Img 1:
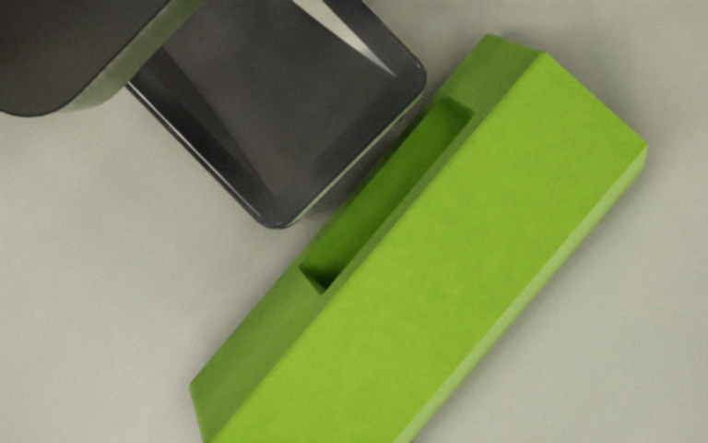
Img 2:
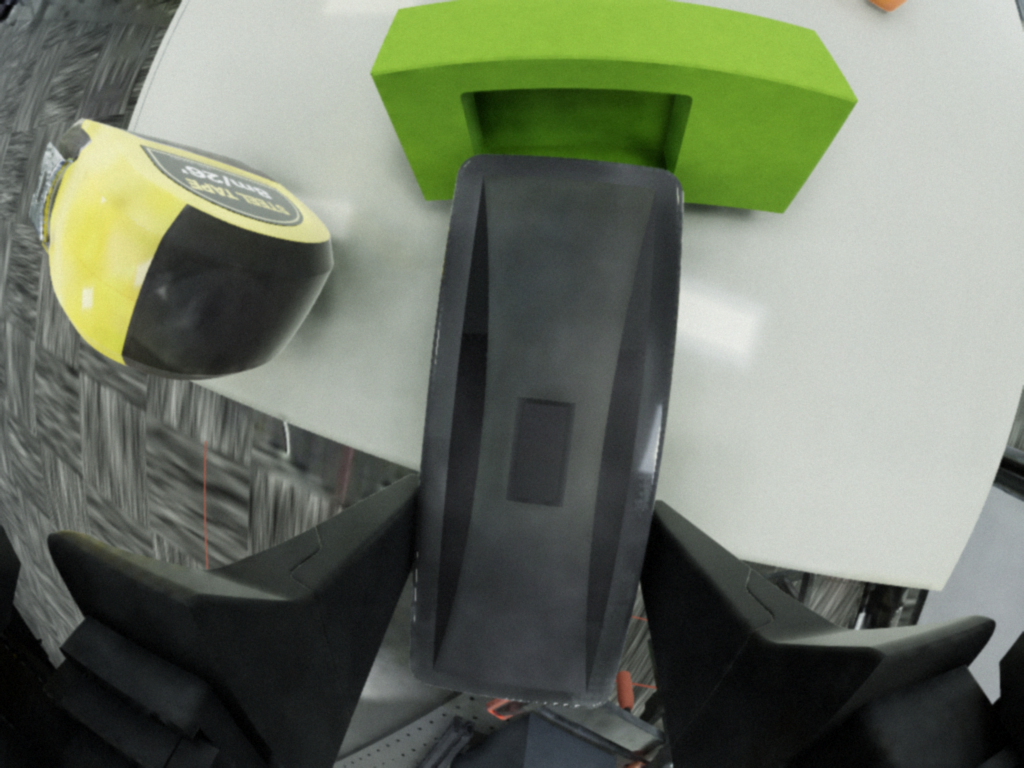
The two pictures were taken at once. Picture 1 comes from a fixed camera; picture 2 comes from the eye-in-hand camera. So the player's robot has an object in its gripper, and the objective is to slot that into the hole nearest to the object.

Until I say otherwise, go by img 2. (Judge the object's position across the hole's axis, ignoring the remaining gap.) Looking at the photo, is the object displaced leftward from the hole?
Yes
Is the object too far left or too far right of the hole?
left
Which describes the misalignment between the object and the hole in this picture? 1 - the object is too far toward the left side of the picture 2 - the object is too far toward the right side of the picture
1
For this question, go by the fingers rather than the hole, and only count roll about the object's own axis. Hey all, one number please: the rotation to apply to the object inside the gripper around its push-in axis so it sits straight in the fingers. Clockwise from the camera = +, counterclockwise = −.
5°
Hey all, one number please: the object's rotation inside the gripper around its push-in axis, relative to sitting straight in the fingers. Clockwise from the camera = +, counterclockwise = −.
-5°
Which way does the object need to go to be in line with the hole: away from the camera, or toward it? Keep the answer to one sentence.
It needs to go toward the camera.
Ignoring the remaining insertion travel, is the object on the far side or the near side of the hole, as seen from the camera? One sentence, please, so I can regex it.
It is on the far side.
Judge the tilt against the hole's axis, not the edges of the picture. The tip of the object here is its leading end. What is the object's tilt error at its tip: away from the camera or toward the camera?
The tip is off by 14° toward the camera.
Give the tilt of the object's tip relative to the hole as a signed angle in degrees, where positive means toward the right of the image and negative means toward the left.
+6°
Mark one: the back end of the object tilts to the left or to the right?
left
